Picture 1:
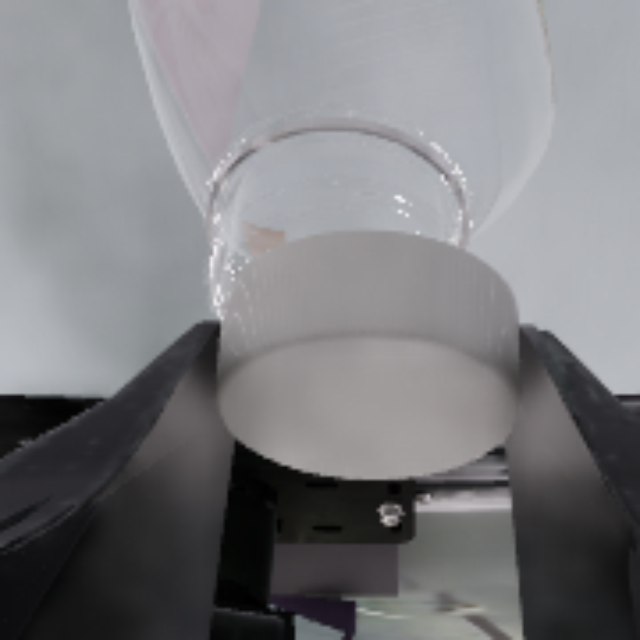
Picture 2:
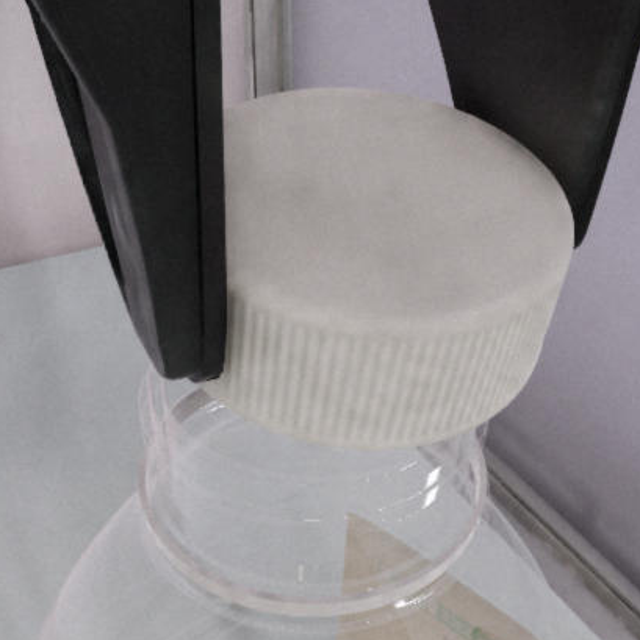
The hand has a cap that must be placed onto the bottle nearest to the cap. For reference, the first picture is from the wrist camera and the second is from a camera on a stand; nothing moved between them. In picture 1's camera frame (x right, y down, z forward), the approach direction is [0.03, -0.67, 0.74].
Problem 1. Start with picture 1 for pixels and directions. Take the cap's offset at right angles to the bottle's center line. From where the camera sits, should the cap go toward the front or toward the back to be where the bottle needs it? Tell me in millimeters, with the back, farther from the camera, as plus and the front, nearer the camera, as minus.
+2.3 mm

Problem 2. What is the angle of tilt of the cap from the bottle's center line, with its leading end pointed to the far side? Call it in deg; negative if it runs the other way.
-10

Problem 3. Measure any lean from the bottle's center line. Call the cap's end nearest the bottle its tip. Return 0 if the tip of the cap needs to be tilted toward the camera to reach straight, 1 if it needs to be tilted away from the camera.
1
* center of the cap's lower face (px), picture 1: (370,321)
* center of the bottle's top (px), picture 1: (333,301)
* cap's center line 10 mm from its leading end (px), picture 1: (368,381)
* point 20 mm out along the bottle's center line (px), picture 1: (326,404)
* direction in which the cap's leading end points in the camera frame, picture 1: [0.03, -0.79, 0.61]
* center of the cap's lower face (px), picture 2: (353,297)
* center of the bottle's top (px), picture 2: (315,364)
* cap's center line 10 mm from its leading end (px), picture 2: (364,226)
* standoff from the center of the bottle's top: 6.0 mm
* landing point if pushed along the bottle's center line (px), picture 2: (351,341)
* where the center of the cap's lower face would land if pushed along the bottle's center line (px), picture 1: (371,292)
